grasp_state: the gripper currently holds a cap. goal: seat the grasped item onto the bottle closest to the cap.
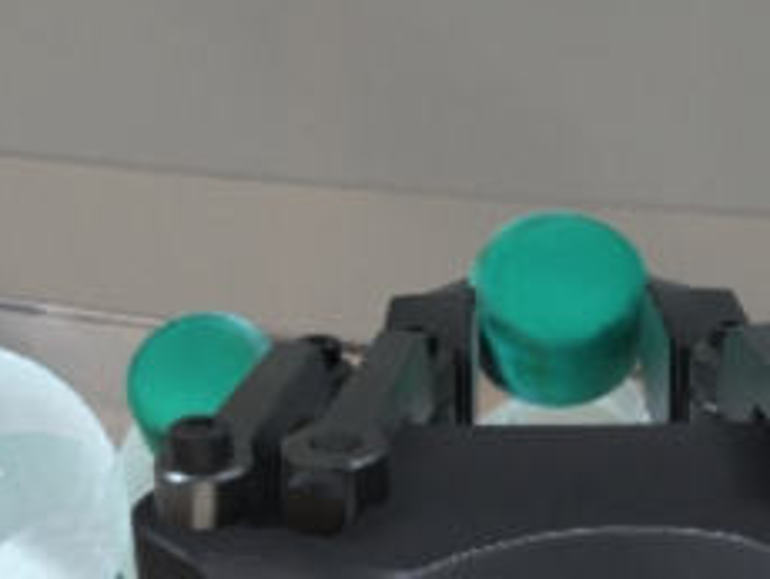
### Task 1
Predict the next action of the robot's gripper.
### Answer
Move the cap 4.6 mm right and 3.1 mm toward the camera. Then guide it straight on.
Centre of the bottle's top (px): (577, 405)
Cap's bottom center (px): (556, 335)
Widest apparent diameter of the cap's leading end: 174 px
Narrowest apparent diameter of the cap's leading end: 143 px
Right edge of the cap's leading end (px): (643, 339)
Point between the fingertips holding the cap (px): (554, 290)
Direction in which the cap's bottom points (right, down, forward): [0.04, 0.74, 0.67]
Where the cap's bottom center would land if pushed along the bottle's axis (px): (553, 390)
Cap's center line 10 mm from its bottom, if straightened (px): (558, 303)
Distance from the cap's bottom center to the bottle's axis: 5.5 mm
